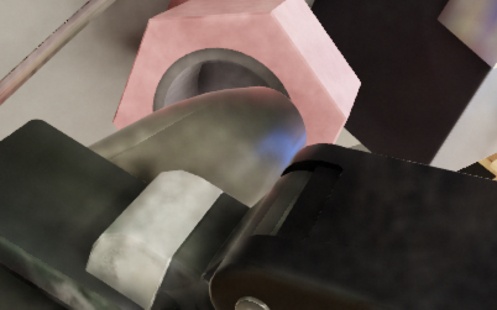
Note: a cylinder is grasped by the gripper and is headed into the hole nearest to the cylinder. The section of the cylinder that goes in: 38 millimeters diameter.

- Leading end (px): [270, 125]
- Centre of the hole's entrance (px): [222, 121]
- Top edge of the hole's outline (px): [220, 59]
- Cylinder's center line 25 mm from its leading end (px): [219, 163]
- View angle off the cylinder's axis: 40.1°
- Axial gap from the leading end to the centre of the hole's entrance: 13.8 mm
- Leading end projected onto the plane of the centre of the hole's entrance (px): [282, 109]
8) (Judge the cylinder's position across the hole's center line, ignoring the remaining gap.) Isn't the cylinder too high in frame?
Yes
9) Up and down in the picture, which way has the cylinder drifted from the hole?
Up
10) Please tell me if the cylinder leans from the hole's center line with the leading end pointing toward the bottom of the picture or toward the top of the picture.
Up
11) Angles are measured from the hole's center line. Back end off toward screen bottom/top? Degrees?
Toward screen bottom, 3.4°
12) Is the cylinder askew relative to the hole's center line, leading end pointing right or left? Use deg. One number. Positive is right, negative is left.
16.6
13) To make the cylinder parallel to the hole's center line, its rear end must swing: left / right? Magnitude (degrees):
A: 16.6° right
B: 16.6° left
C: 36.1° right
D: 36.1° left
A
